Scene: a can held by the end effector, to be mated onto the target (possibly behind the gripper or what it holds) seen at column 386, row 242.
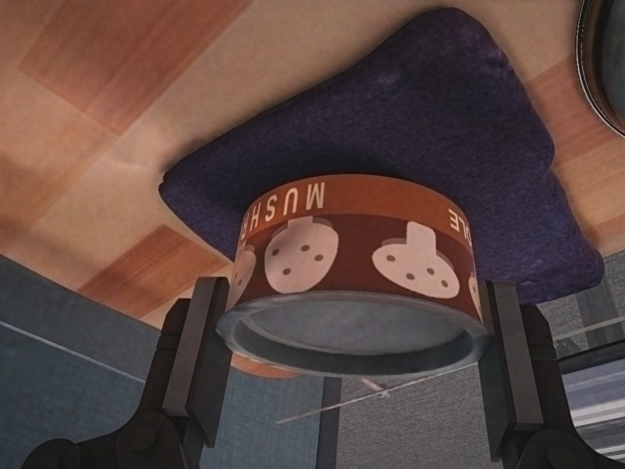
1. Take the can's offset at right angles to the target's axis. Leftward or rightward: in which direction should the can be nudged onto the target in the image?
Rightward
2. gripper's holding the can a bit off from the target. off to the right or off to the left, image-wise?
to the left
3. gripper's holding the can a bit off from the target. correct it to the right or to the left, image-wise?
to the right
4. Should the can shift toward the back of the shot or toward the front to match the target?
Toward the back
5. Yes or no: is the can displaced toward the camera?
Yes
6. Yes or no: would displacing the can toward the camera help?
No
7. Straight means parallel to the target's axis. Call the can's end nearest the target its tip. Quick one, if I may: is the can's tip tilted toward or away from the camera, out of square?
Toward
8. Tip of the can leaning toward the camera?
Yes
